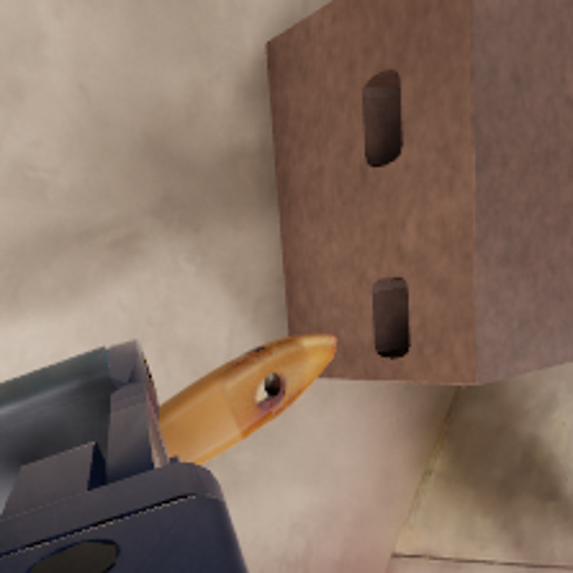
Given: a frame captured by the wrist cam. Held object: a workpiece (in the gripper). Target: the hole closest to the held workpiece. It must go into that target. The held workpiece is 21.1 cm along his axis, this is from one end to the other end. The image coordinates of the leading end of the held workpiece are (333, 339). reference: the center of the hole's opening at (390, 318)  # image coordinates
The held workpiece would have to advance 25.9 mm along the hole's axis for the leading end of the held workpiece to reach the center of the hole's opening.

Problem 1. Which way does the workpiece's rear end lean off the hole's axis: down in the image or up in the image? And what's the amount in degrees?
15° down
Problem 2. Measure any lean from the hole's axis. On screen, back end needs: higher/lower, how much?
Higher, 15°
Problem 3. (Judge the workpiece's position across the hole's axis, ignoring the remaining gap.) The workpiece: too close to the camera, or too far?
Too close
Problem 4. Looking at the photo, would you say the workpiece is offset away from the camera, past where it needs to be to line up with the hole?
No
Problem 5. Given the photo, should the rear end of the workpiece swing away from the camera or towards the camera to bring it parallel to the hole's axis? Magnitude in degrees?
7° away
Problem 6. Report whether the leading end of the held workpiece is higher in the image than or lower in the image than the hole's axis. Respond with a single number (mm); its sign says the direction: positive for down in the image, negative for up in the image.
3.1
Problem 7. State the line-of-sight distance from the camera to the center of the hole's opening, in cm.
24.1 cm
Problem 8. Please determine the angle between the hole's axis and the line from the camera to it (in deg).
44
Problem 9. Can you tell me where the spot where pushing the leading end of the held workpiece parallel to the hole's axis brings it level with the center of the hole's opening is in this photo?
(398, 327)
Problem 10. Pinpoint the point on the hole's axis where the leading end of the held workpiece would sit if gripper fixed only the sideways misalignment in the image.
(326, 329)
